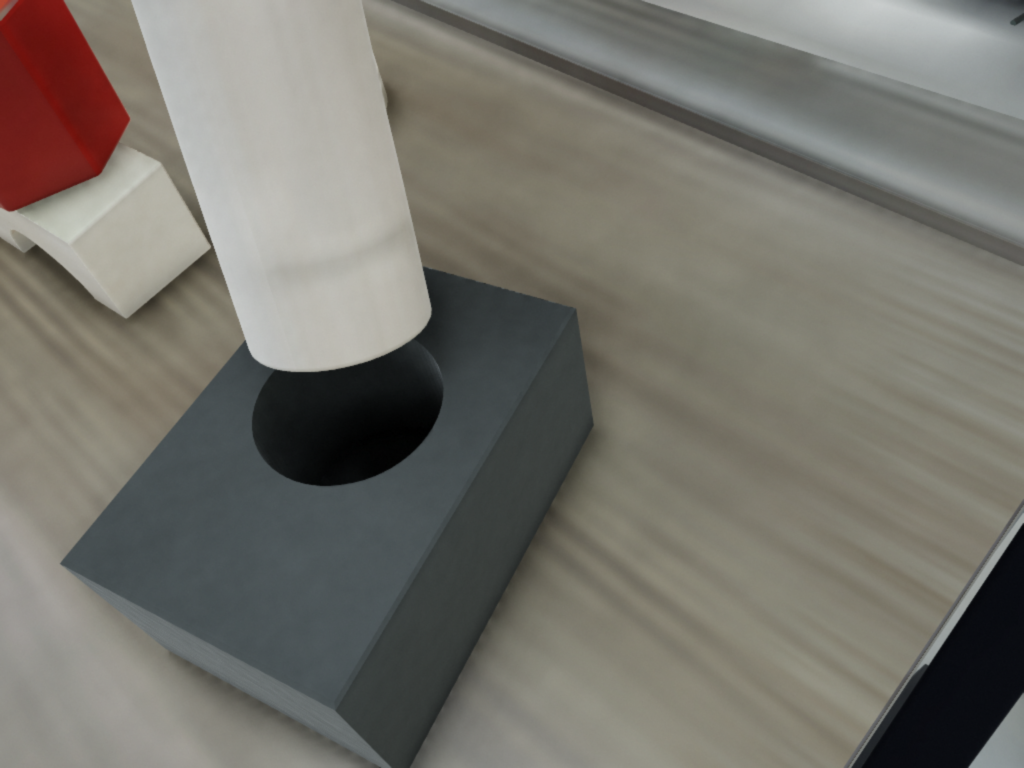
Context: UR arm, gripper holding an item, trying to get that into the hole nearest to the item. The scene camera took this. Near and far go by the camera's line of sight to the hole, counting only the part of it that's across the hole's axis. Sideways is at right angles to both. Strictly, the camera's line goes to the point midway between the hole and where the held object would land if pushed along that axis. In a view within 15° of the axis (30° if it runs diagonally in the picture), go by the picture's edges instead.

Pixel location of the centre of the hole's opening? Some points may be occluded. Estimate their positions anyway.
(347, 401)

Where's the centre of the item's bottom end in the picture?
(342, 329)

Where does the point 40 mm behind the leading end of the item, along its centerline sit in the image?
(272, 73)

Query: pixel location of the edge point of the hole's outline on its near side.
(381, 474)

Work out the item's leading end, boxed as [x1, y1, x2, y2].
[250, 292, 432, 374]

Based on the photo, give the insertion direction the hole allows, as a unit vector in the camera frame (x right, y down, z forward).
[0.16, 0.60, 0.78]

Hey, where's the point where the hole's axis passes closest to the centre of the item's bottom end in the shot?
(331, 372)

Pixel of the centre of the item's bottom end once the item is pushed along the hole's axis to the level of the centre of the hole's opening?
(356, 360)

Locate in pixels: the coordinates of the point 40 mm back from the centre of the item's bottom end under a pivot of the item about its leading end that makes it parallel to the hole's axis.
(244, 124)

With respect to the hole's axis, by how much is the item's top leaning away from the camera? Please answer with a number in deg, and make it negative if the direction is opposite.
21

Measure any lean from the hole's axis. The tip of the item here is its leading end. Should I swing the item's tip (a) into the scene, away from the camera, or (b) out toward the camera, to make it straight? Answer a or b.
a

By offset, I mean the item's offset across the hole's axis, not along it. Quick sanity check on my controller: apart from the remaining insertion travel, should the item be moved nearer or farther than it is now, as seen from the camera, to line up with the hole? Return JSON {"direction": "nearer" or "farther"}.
{"direction": "nearer"}

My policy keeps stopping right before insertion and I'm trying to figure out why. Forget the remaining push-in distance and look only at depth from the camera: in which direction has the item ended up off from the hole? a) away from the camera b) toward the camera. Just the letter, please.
a

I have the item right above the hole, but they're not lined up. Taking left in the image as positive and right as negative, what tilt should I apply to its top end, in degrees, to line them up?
10°

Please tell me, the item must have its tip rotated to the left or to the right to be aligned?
To the right.
